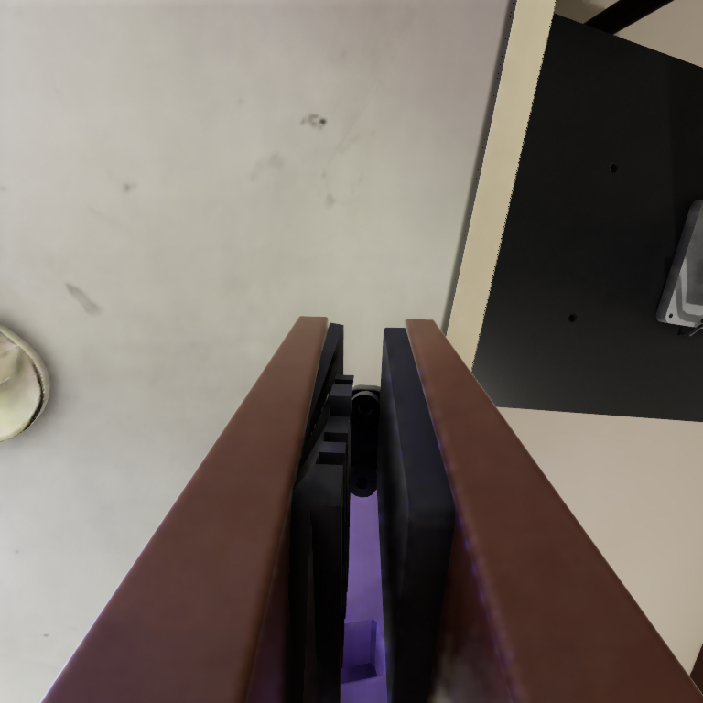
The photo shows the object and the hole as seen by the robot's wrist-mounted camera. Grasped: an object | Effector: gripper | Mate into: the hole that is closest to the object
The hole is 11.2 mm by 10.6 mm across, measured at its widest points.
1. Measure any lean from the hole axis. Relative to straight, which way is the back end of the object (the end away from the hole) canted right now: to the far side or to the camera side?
Far side
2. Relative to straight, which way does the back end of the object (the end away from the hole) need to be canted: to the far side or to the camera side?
Camera side
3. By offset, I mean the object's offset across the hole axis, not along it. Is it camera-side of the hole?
No.
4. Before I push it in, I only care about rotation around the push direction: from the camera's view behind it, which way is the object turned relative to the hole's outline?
Clockwise
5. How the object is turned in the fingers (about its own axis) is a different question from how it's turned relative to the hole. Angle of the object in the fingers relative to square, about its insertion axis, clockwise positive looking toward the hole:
+5°
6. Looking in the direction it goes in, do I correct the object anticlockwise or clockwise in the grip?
anticlockwise
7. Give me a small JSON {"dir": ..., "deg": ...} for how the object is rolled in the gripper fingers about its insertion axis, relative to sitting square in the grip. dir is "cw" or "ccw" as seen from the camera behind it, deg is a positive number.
{"dir": "cw", "deg": 5}
